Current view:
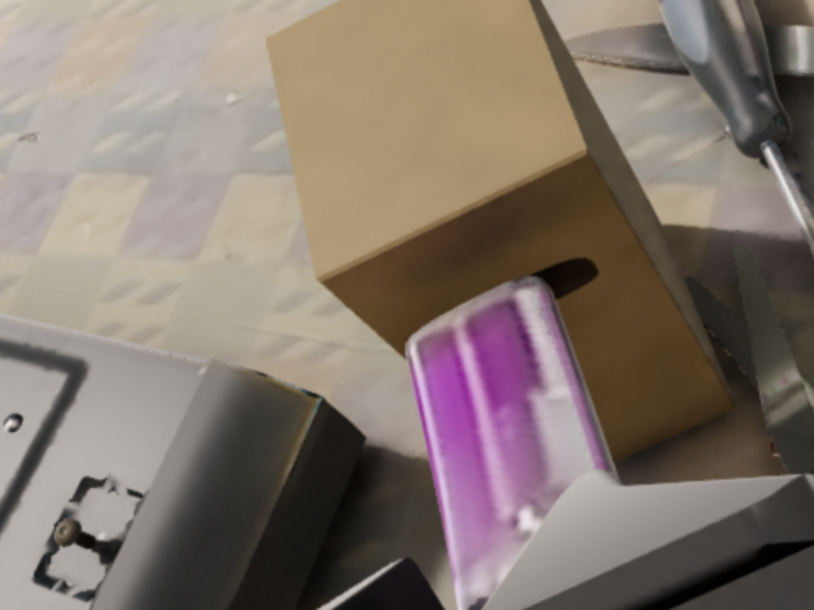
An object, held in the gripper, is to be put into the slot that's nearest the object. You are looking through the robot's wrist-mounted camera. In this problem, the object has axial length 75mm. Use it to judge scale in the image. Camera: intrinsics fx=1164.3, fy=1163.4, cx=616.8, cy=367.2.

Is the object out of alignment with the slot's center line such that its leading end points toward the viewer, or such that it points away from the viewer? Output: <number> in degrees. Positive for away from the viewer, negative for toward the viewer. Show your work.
If it were straight, the object would be seen about 55° from end-on
It's seen about 43° from end-on
Its back end leans 55 - 43 = 12° toward the viewer, so its leading end points away from the viewer
=> +12
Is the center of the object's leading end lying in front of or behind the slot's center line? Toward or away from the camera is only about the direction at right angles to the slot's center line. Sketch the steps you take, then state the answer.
Leading end at [476, 316], slot at [525, 296]
Gap along the axis ≈ 10.4 mm
Pushed straight in, it lands at [460, 261]
Its miss has a component of 52.0 px toward the viewer
Scale that way ≈ 3.84 px/mm
Offset = 52.0 / 3.84 = 13.5 mm
=> In front
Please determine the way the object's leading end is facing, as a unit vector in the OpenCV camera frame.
[-0.25, -0.69, 0.68]
